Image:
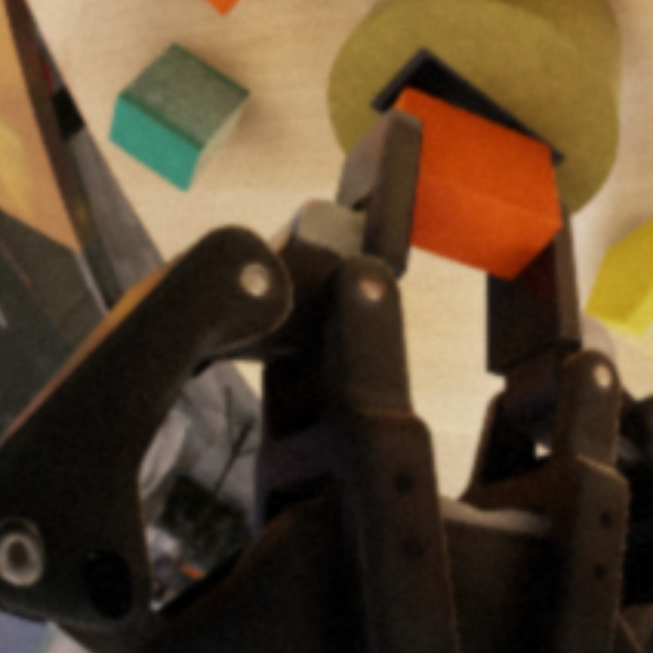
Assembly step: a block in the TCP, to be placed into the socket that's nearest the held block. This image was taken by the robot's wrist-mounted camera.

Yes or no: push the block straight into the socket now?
No. Tilt the block's rear end 13.1° left, pivoting on its leading end. Roll it 8.8° clockwise, as seen from its rear end. Then slide it straight in.
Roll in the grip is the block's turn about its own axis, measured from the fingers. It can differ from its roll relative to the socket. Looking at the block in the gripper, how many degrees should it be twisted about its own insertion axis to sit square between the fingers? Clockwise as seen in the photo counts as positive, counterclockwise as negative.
8.9°
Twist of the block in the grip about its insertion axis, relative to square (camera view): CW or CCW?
CCW
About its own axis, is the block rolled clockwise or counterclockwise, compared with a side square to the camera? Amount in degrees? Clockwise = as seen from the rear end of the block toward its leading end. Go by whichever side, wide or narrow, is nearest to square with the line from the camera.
clockwise, 27.4°
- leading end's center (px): (461, 142)
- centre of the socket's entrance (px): (466, 132)
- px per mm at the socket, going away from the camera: 3.3
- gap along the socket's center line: 4.7 mm
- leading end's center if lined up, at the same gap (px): (462, 143)
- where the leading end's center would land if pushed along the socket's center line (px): (465, 130)
